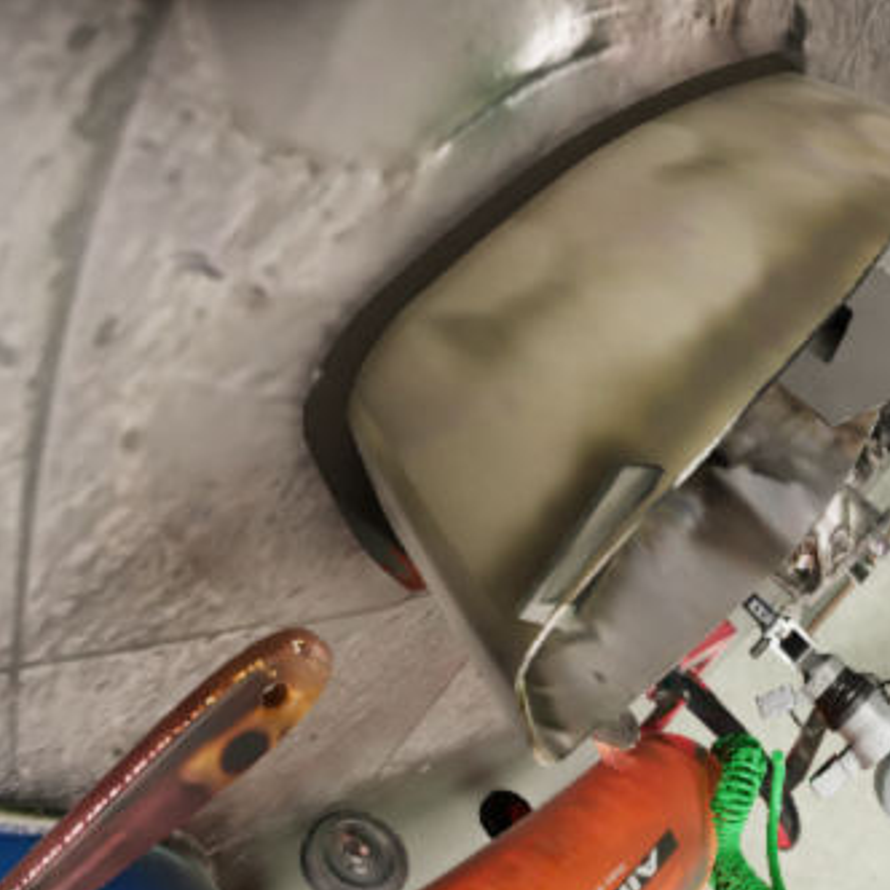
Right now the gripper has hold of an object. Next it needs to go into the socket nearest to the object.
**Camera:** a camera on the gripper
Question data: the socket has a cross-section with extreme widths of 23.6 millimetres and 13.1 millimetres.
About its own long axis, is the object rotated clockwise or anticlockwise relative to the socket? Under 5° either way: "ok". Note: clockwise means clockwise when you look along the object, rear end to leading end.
anticlockwise
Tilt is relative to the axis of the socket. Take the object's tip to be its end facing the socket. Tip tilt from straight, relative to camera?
4° toward the camera.
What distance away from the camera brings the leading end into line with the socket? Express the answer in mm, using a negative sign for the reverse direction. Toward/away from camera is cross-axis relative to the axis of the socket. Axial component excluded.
-0.2
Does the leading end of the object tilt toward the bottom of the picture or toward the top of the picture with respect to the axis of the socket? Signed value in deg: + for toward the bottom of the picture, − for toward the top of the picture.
-11
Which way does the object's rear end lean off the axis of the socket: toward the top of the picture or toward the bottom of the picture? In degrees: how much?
11° down
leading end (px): [322, 640]
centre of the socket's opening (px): [826, 328]
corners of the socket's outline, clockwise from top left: [822, 289], [854, 311], [828, 366], [799, 344]
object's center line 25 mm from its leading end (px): [218, 734]
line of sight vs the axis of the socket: 29°
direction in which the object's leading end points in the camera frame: [0.73, -0.65, 0.20]
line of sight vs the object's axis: 85°
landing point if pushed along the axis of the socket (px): [825, 328]
